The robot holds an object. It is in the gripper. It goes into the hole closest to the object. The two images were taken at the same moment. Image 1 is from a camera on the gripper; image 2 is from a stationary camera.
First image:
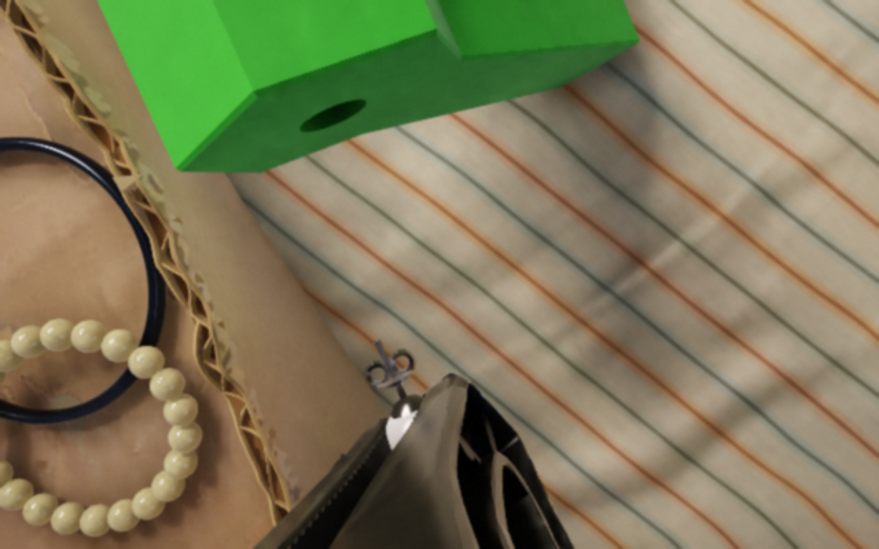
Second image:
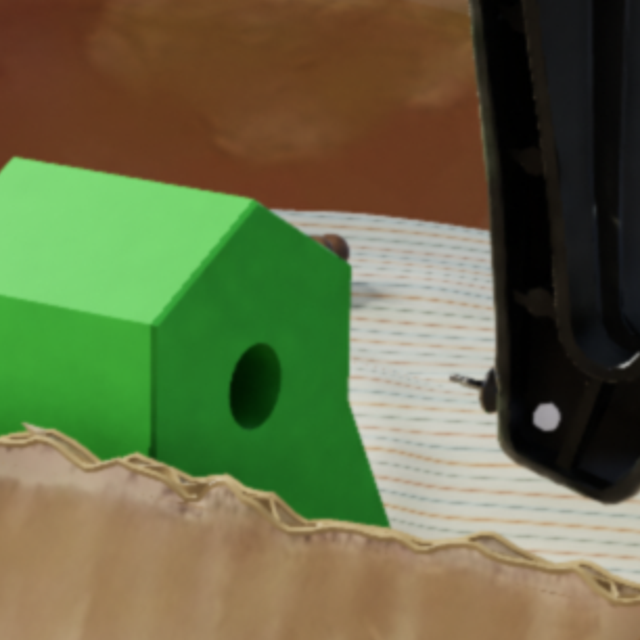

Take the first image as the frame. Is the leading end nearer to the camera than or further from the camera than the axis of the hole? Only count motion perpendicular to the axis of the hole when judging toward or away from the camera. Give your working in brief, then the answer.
The first image: leading end at (376, 339), hole at (333, 116)
The second image: leading end at (450, 376), hole at (255, 386)
Let g be the gap along the axis, d the offset away from the first image's camera, and s the offset to the right in the first image
s ≈ -6.3 mm
In the first image it looks 25.1 mm out along the axis: 0.97 g + 0.23 d + 0.01 s = 25.1
In the second image it looks -4.8 mm across the axis (down is positive): 1.0 d + 0.03 s = -4.8
Solving: g = 27.0 mm, d = -4.6 mm
Final answer: Nearer
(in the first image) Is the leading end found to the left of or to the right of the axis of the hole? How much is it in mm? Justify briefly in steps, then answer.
Leading end at (376, 339), hole at (333, 116)
Gap along the axis ≈ 27.0 mm
Pushed straight in, it lands at (280, 127)
Its miss has a component of 52.9 px to the left
Scale that way ≈ 8.38 px/mm
Offset = 52.9 / 8.38 = 6.3 mm
Final answer: 6.3 mm left
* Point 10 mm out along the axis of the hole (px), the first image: (366, 190)
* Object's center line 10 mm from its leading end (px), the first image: (411, 413)
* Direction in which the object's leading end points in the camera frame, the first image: [-0.41, -0.90, -0.13]
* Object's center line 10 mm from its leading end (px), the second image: (534, 400)
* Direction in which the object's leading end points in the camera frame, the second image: [-0.77, -0.26, 0.58]
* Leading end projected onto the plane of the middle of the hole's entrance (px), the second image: (230, 333)
